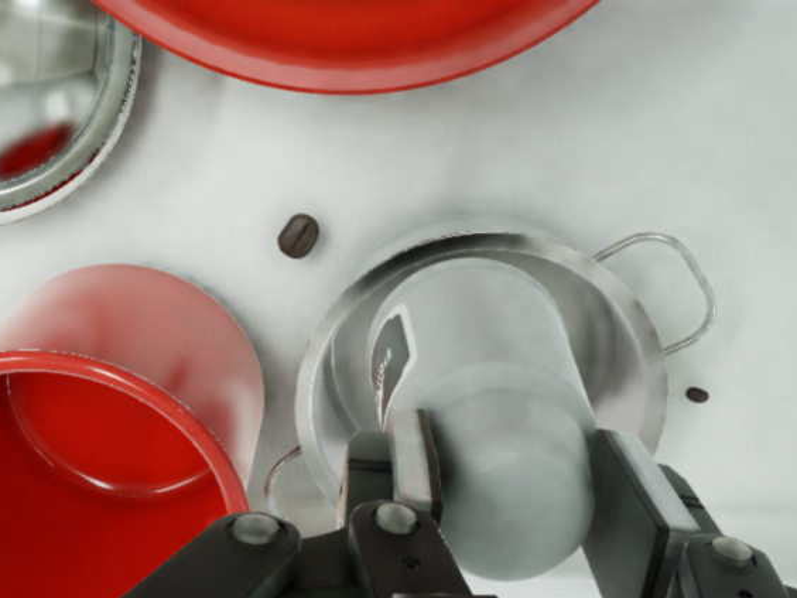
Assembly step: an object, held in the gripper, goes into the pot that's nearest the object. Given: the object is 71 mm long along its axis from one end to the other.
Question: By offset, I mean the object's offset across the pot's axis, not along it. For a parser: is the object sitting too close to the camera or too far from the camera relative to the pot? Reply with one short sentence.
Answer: It is too close to the camera.

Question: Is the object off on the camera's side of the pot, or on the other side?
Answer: the camera's side

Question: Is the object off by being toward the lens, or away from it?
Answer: Toward the lens, 26.5 mm.
